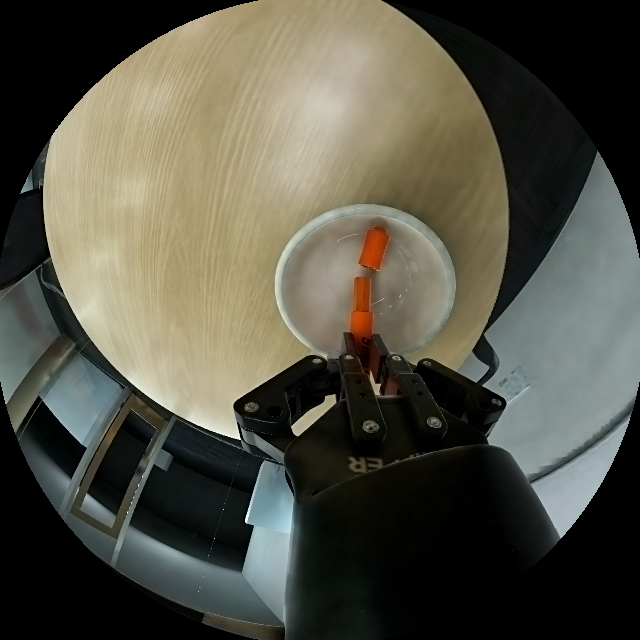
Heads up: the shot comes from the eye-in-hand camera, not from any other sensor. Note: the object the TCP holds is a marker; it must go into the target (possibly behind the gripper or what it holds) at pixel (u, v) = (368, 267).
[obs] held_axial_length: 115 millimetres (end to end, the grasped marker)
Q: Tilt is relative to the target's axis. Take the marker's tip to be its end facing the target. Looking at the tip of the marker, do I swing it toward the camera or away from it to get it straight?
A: Toward

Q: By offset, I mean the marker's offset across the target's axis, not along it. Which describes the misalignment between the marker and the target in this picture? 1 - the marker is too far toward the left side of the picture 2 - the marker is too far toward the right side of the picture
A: 1

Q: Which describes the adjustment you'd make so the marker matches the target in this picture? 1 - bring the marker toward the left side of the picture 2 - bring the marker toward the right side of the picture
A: 2

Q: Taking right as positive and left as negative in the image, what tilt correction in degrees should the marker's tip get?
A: 15.3°

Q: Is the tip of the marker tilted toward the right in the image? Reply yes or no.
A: no
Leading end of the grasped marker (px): (362, 278)
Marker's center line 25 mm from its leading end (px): (362, 310)
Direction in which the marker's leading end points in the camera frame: [0.06, -1.00, 0.06]
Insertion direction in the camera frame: [0.28, -0.94, -0.20]
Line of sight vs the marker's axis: 75.3 degrees
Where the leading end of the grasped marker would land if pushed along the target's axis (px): (366, 267)
